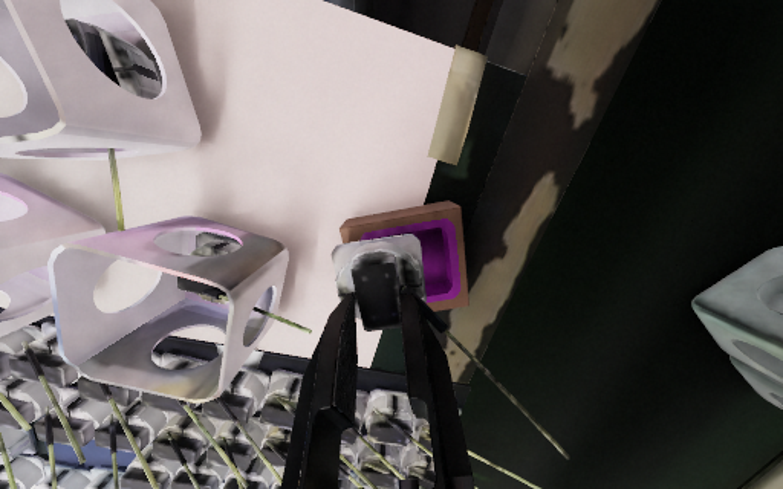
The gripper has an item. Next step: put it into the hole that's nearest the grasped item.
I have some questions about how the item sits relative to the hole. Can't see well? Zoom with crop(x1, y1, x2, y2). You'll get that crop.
crop(230, 200, 500, 470)
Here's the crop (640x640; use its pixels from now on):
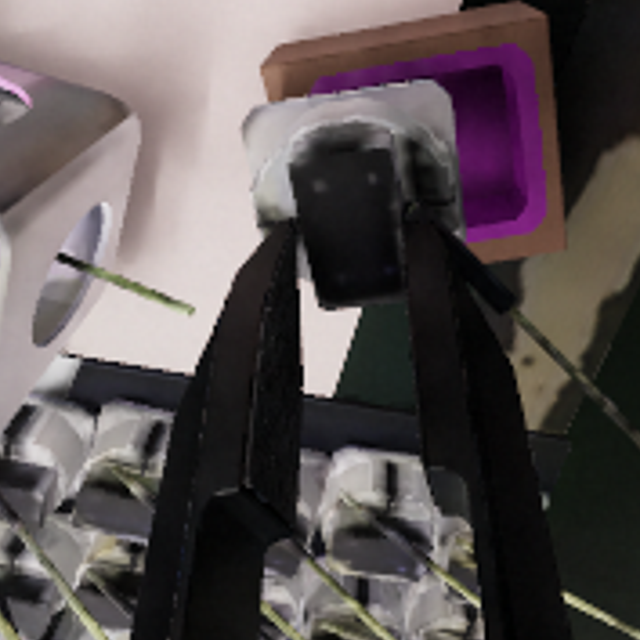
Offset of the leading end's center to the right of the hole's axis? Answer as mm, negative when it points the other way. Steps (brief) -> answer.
Leading end at (357, 179), hole at (431, 158)
Gap along the axis ≈ 17.3 mm
Pushed straight in, it lands at (359, 152)
Its miss has a component of 70.5 px to the left
Scale that way ≈ 3.5 px/mm
Offset = 70.5 / 3.5 = 20.1 mm
So: -20.1
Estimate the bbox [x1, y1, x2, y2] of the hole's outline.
[323, 60, 530, 246]
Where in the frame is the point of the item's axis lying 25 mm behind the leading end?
(354, 230)
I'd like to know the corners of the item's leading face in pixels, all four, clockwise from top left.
(237, 105), (447, 74), (467, 247), (277, 272)
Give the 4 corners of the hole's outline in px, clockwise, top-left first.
(323, 93), (513, 60), (530, 218), (357, 246)
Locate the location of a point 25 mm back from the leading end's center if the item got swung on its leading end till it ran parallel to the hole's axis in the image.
(353, 232)
